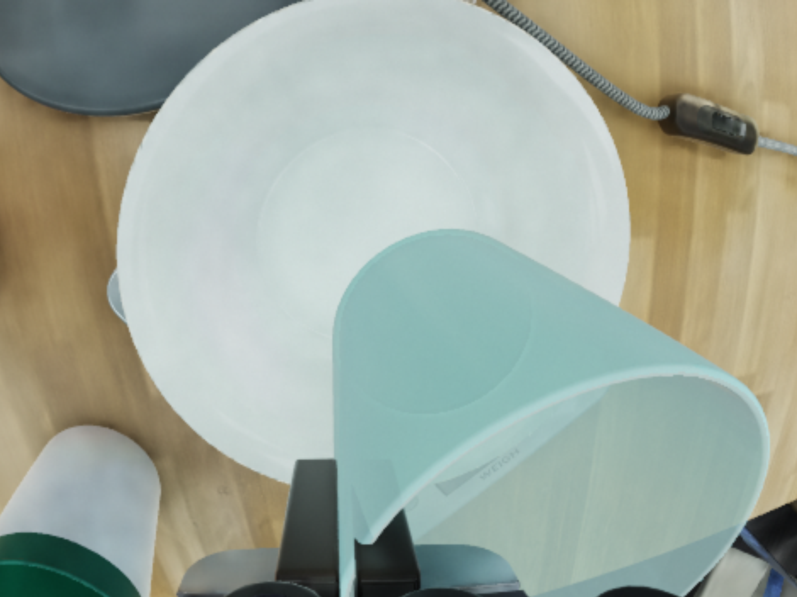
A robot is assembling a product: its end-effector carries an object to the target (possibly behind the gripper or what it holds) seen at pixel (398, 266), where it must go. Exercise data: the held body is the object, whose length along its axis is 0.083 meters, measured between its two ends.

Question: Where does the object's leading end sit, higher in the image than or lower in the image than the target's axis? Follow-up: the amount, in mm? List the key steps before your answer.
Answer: Leading end at [437, 328], target at [398, 266]
Gap along the axis ≈ 16.6 mm
Pushed straight in, it lands at [421, 310]
Its miss has a component of 45.4 px down in the image
Scale that way ≈ 3.29 px/mm
Offset = 45.4 / 3.29 = 13.8 mm
Final answer: lower, 13.8 mm
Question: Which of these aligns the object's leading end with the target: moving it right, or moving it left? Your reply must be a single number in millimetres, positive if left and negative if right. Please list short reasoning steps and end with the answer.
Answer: Leading end at [437, 328], target at [398, 266]
Gap along the axis ≈ 16.6 mm
Pushed straight in, it lands at [421, 310]
Its miss has a component of 23.3 px right
Scale that way ≈ 3.34 px/mm
Offset = 23.3 / 3.34 = 7.0 mm
Final answer: 7.0
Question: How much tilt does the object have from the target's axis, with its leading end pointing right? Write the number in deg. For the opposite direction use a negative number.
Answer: 0
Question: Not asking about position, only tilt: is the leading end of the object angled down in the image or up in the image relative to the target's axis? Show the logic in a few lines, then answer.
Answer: Leading end at [437, 328]
50 mm back along its center line: [509, 445]
If it were straight, that would be at [514, 417]
The difference has a component of 29.6 px down in the image
At about 4.45 px/mm, that's 29.6 / 4.45 = 6.7 mm
Its tail end leans asin(6.7 / 50) = 8° that way, so its leading end points up in the image
Final answer: up
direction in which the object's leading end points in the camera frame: [-0.23, -0.57, 0.79]
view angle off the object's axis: 33°
